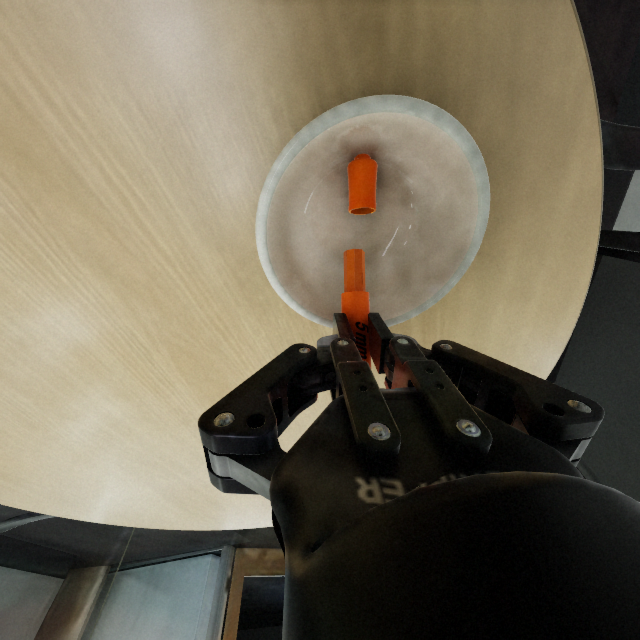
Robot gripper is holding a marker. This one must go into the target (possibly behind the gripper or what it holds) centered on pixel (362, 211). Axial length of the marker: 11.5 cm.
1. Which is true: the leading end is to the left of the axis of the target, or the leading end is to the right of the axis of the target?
left

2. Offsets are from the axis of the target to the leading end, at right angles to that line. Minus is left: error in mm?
-5.3 mm

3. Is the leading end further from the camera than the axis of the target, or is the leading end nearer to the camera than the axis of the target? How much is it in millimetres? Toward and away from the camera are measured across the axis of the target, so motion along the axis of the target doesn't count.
Hard to tell from this view: somewhere between 11.0 mm nearer and 0.0 mm. I'd look again from closer, or from another side.

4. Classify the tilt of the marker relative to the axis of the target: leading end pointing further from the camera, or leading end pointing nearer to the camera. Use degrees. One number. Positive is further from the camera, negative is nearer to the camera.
11

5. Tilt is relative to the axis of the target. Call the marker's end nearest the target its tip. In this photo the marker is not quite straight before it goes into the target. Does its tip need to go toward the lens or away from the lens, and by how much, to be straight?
Toward the lens, 11°

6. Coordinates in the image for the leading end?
(353, 252)

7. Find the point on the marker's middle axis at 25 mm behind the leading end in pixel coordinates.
(354, 290)

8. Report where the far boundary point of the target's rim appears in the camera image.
(362, 214)

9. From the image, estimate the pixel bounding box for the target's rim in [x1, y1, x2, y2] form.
[350, 207, 374, 214]

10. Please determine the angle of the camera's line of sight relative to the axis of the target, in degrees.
75°

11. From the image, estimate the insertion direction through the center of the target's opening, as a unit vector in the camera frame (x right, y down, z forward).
[-0.02, -0.99, -0.12]

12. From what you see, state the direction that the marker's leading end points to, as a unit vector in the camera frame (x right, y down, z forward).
[-0.01, -1.00, 0.07]

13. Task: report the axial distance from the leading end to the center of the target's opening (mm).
25.7 mm

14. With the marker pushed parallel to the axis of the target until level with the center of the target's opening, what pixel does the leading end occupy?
(353, 210)

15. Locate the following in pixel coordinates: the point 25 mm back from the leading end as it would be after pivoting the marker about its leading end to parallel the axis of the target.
(354, 291)
